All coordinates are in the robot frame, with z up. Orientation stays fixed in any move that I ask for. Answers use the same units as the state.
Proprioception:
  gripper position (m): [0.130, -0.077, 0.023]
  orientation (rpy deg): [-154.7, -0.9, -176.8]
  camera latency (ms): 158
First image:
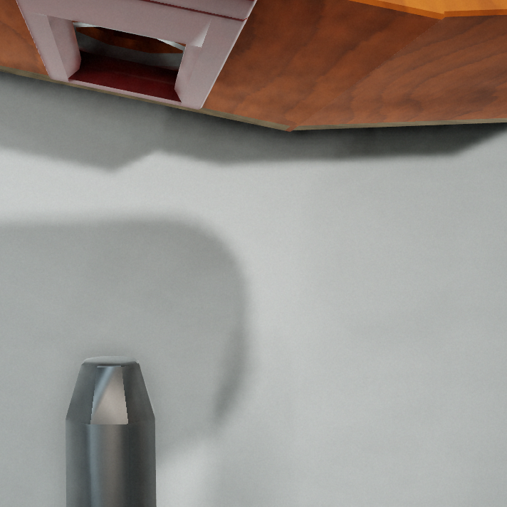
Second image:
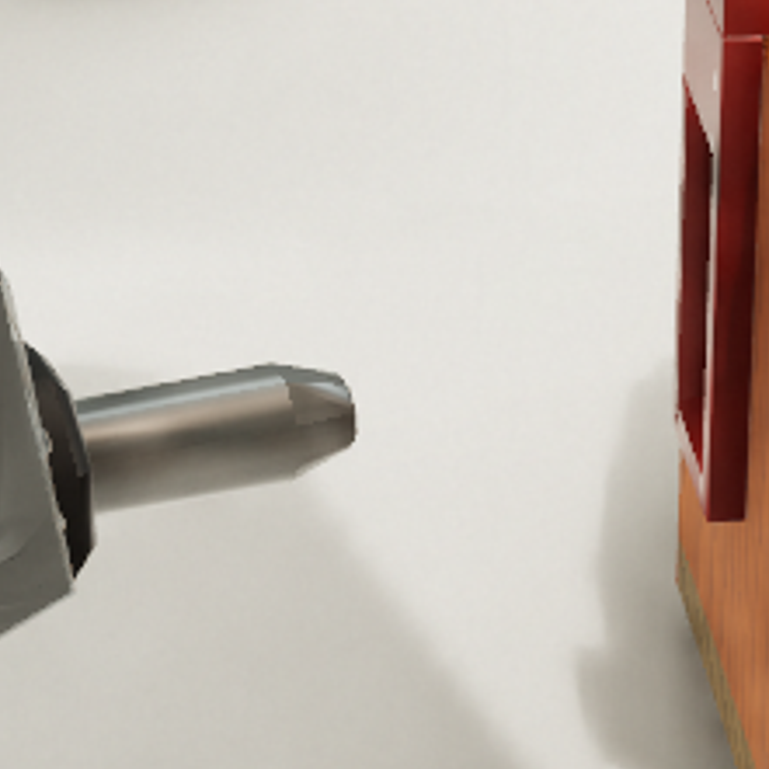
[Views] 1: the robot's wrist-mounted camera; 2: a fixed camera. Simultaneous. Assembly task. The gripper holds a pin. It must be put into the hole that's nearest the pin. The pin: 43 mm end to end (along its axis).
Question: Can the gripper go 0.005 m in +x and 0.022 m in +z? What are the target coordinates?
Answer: [0.135, -0.077, 0.045]
